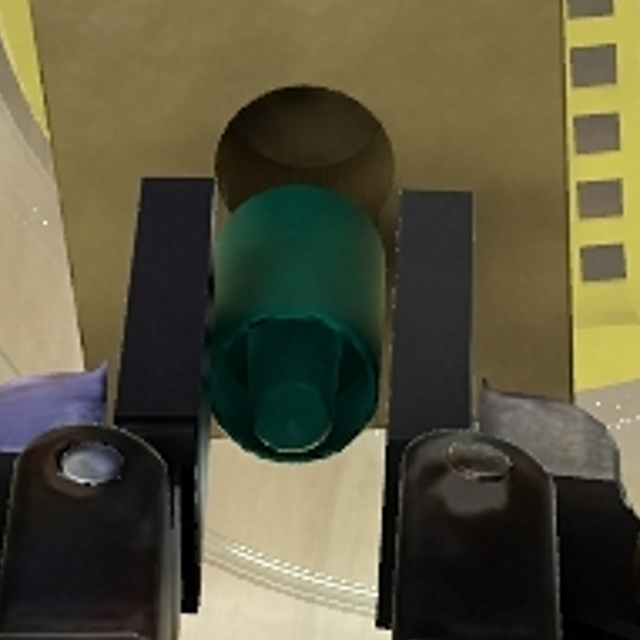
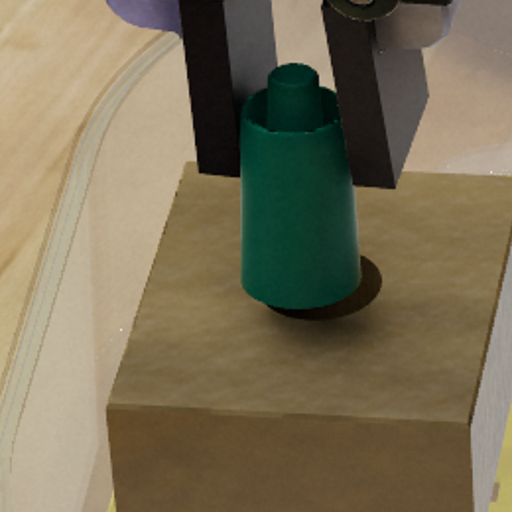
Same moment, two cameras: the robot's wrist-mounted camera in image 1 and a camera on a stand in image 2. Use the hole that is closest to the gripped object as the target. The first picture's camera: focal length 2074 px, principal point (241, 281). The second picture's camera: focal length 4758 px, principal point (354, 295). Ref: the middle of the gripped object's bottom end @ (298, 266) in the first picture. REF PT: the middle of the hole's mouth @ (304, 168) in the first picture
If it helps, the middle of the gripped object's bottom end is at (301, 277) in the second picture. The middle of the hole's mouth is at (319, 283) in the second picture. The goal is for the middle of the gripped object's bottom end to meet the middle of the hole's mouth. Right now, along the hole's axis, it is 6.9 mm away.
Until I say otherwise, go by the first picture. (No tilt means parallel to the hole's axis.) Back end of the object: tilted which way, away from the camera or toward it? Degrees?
Toward the camera, 5°
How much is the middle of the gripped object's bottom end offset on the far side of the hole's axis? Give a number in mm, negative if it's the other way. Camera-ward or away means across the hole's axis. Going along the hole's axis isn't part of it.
8.4
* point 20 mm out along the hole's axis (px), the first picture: (300, 252)
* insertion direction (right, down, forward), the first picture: [0.05, -0.47, 0.88]
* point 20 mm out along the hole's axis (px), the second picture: (312, 178)
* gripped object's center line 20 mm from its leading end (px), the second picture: (296, 165)
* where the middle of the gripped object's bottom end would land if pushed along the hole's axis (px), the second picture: (303, 314)
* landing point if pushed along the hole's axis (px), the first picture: (300, 237)
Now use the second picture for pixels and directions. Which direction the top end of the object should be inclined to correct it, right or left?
It should be inclined to the left.
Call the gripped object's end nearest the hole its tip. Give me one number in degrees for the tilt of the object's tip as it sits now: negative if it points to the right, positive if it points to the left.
+2°
